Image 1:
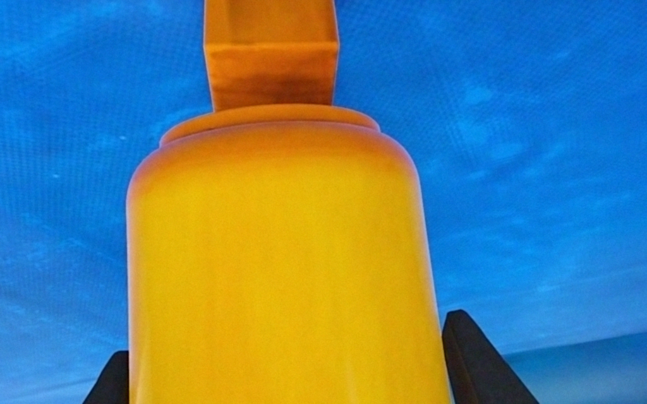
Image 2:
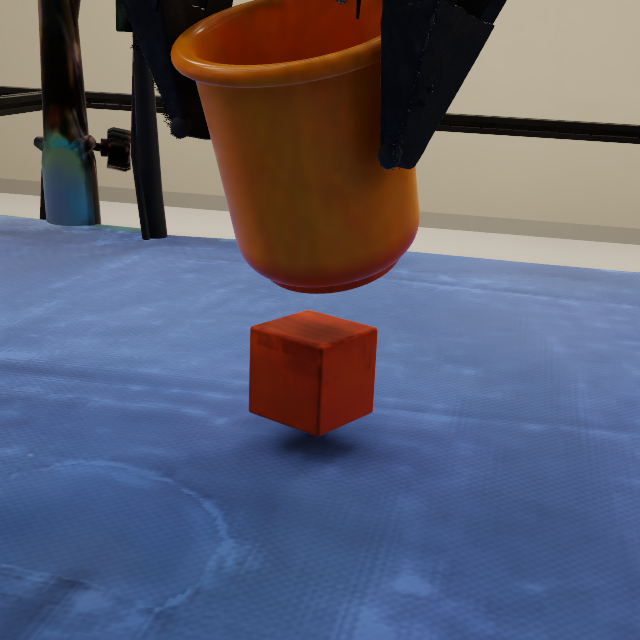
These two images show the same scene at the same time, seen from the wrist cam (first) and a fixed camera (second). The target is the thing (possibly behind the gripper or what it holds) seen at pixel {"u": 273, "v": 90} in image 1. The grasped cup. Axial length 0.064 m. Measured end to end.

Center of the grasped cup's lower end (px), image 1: (271, 139)
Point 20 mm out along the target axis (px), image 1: (277, 172)
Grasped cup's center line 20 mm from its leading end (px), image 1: (280, 252)
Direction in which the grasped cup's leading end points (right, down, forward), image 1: [-0.09, -0.98, 0.16]
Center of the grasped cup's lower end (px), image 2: (332, 256)
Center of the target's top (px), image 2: (314, 326)
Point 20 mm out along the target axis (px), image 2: (317, 254)
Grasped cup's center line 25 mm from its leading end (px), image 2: (318, 173)
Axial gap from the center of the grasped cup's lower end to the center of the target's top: 18 mm
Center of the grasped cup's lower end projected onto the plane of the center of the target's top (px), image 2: (329, 320)
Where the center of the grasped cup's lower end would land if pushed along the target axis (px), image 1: (268, 63)

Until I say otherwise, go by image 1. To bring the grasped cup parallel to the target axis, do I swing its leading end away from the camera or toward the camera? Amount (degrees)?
Away, 20.1 degrees

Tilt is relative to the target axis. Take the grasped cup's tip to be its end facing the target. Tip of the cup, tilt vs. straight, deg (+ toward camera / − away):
20.1°

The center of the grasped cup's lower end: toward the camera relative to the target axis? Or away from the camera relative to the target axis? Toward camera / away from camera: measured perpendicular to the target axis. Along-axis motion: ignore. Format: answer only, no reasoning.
Toward

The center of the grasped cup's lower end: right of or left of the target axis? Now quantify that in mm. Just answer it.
Left, 1 mm

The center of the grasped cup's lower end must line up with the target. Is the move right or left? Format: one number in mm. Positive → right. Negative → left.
1

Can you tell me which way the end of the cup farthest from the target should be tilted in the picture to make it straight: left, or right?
Left

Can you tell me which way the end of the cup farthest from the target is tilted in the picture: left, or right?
Right
